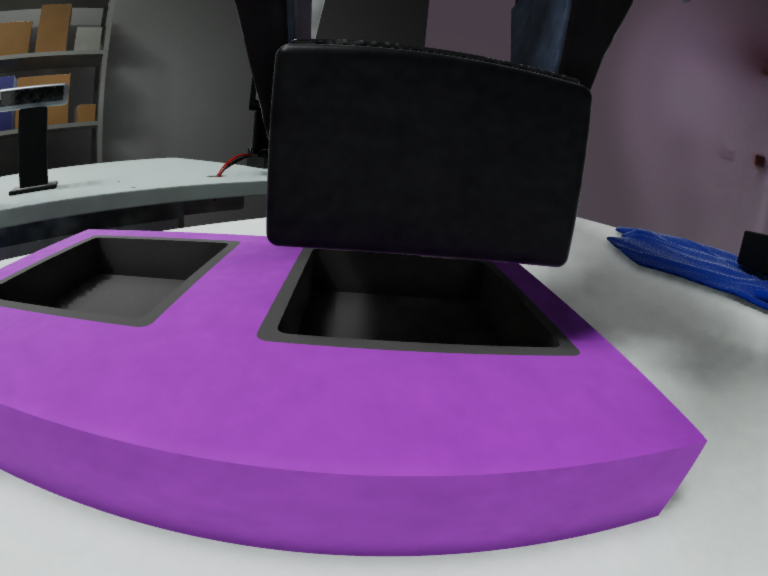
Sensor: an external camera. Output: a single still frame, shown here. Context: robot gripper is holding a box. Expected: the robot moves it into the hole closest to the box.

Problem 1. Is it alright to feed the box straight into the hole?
No. Shift the box 2.2 mm to the right and 2.7 mm further from the camera. Then slide it straight in.
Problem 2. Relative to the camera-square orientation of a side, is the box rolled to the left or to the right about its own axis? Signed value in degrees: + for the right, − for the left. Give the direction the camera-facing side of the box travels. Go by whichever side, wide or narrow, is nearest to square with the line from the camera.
7
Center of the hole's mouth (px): (411, 286)
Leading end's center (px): (408, 224)
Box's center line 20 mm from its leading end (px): (418, 128)
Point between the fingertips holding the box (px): (411, 196)
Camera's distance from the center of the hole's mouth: 8.8 cm
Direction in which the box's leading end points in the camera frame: [-0.09, 0.93, 0.35]
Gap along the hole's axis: 14.4 mm
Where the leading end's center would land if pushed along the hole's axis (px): (401, 289)
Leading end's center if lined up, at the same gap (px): (419, 223)
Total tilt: 1 degree
